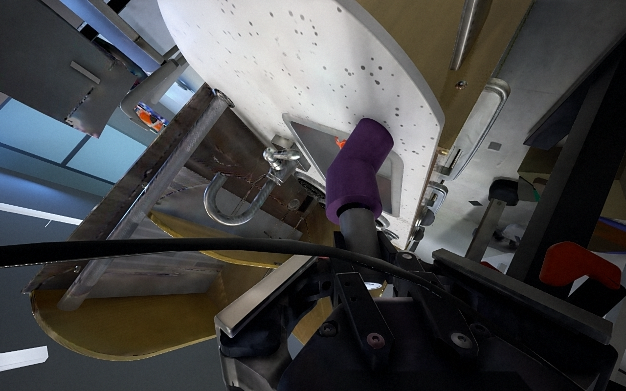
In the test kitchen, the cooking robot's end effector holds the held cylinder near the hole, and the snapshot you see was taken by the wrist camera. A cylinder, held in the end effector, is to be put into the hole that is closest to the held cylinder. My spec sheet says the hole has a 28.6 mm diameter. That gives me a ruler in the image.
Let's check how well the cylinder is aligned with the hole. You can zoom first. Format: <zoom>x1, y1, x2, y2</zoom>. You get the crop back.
<zoom>290, 140, 440, 290</zoom>
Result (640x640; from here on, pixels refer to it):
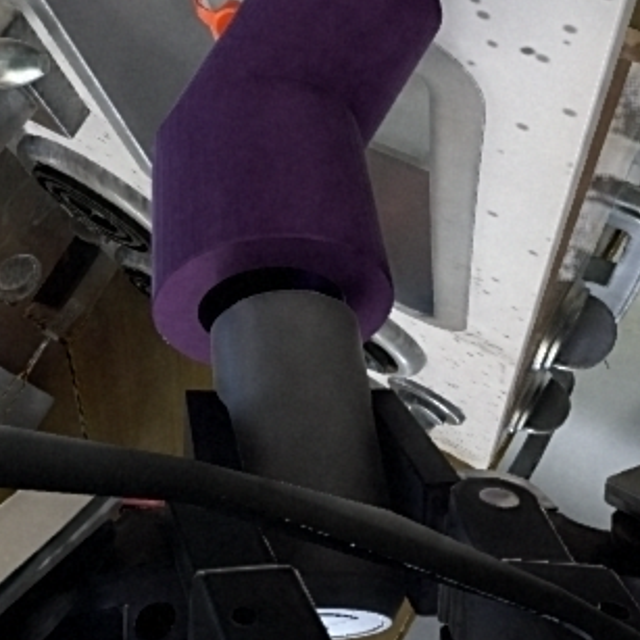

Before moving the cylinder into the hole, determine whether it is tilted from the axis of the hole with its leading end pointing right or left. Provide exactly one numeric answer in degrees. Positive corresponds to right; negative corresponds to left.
0

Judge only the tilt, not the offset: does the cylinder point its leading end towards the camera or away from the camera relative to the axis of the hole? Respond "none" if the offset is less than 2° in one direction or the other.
towards

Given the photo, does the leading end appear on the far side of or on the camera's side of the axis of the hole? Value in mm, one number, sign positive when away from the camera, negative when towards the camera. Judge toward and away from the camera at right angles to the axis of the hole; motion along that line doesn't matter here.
-1.8

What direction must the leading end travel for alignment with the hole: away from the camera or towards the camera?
away
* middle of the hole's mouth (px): (270, 311)
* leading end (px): (282, 322)
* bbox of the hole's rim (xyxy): [197, 267, 345, 350]
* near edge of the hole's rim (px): (265, 267)
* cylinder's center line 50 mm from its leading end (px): (315, 596)
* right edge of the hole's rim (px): (345, 304)
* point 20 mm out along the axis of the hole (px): (280, 402)
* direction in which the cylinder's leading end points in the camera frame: [0.01, -0.81, 0.58]
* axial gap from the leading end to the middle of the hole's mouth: 4.0 mm
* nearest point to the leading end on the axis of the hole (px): (272, 328)
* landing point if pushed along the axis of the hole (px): (280, 305)
